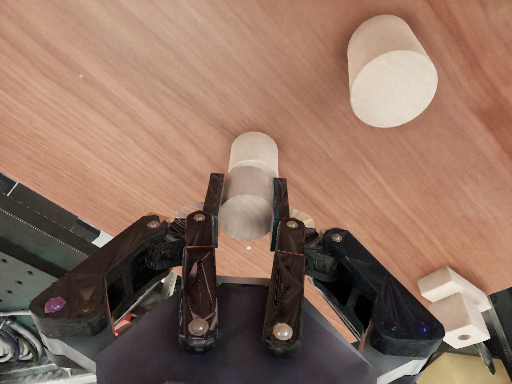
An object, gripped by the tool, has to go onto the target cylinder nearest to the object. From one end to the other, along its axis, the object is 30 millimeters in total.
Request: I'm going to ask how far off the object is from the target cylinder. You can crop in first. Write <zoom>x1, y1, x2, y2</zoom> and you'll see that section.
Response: <zoom>200, 140, 310, 250</zoom>
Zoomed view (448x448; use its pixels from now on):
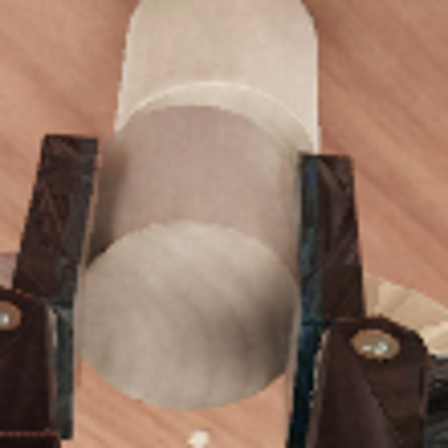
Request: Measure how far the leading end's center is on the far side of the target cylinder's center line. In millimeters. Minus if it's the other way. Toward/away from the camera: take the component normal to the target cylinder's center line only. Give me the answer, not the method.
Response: +2.6
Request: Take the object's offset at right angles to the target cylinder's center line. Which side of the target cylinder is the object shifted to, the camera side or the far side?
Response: The far side, 2.6 mm.
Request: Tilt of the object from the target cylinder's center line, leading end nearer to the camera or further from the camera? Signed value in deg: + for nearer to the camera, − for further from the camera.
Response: -10
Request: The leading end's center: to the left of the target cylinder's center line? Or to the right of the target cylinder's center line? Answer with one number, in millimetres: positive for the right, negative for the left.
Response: -2.8
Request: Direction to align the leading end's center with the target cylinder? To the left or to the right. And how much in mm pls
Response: Right, 2.8 mm
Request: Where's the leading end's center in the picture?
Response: (193, 193)
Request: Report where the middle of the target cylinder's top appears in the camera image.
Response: (215, 167)
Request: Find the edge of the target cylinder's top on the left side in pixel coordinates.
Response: (110, 160)
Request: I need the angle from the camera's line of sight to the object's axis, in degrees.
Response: 32°
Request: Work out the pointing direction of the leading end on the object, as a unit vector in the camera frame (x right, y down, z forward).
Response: [0.01, -0.53, 0.85]
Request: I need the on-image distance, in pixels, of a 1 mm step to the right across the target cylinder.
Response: 7.2
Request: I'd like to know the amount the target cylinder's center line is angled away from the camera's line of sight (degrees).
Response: 40°
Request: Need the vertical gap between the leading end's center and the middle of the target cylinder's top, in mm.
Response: 2.8 mm
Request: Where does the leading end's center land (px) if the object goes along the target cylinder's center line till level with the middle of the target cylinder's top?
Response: (194, 180)
